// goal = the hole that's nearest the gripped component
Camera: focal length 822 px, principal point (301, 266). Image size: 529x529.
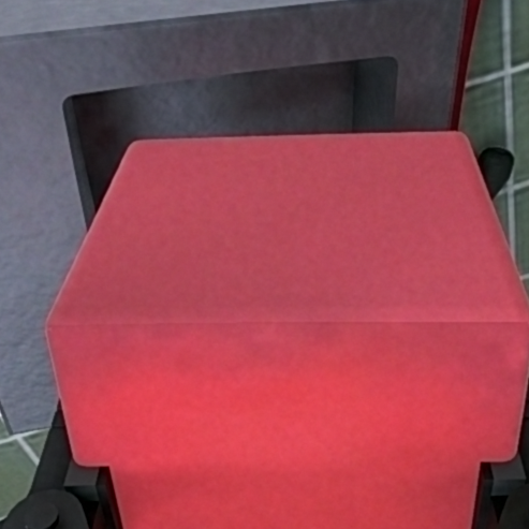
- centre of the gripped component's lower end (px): (297, 267)
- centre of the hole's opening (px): (242, 206)
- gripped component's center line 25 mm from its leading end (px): (296, 334)
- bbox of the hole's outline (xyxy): [54, 53, 399, 334]
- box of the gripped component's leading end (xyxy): [124, 128, 465, 380]
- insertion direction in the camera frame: [-0.23, -0.66, 0.72]
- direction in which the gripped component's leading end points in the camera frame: [0.00, -0.56, 0.83]
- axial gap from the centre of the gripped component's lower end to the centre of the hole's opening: 25.8 mm
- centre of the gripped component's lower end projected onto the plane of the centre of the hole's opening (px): (275, 201)
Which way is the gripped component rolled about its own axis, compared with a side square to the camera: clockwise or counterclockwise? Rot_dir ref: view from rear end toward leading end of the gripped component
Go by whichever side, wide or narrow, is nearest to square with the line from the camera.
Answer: counterclockwise
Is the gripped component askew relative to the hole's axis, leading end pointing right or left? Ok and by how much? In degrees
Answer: right, 11°
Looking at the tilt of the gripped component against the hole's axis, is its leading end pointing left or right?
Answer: right
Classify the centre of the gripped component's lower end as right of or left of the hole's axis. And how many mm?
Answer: right, 8.4 mm
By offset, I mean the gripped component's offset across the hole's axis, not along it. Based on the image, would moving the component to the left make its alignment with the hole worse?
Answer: No
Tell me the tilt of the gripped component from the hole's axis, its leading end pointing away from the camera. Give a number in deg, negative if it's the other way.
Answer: 11
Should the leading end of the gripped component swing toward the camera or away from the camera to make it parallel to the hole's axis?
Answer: toward
